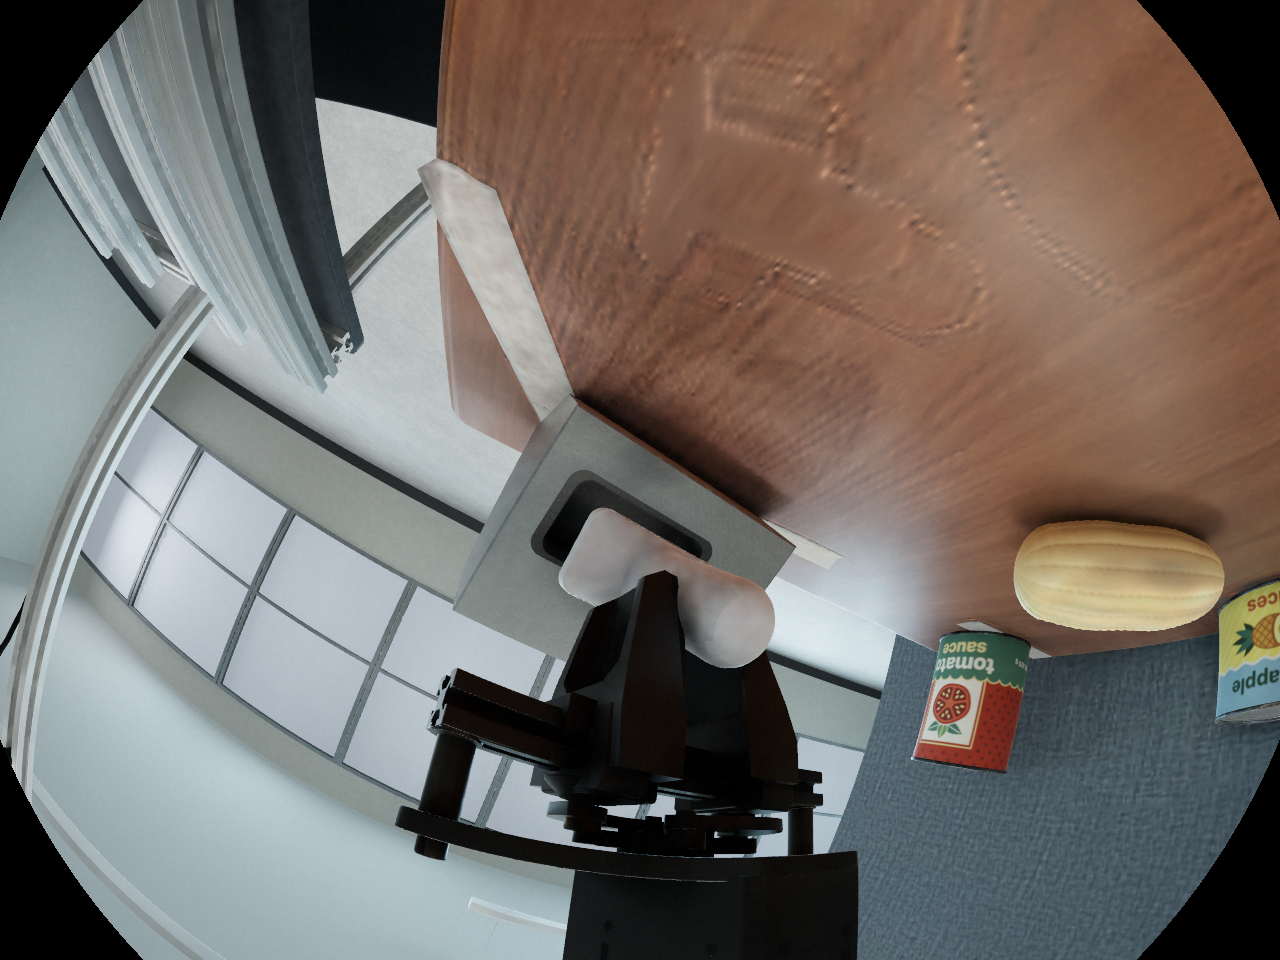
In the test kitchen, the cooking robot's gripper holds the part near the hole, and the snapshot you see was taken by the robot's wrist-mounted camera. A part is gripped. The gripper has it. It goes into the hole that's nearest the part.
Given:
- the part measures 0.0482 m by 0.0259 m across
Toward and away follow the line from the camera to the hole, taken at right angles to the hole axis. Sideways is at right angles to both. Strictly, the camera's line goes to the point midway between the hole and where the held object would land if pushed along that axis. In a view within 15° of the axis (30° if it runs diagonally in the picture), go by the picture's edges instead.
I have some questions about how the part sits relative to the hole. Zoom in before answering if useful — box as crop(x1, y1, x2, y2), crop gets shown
crop(380, 350, 800, 770)
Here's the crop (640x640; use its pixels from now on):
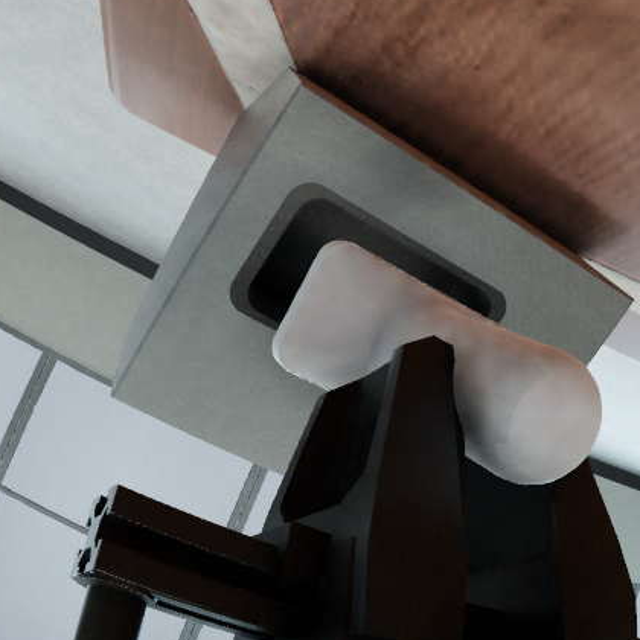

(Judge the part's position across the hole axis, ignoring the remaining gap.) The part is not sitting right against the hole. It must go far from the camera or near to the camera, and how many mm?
Near to the camera, by 1.8 mm.

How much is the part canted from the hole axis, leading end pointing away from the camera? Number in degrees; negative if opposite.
+8

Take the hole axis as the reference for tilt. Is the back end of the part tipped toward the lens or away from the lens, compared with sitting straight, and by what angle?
Toward the lens, 8°

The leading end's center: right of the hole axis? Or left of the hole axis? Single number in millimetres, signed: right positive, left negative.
+0.6

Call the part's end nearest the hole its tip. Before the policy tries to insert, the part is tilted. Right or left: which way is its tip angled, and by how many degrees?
Left, 15 degrees

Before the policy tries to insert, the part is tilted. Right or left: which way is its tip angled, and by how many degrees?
Left, 15 degrees
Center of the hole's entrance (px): [374, 302]
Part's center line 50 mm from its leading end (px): [550, 423]
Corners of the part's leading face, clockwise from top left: [327, 231], [518, 337], [463, 447], [262, 356]
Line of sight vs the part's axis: 27°
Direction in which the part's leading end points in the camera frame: [-0.40, -0.03, 0.92]
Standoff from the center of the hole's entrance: 19.1 mm
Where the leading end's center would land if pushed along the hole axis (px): [380, 307]
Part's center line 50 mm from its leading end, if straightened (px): [484, 510]
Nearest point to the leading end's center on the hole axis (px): [393, 341]
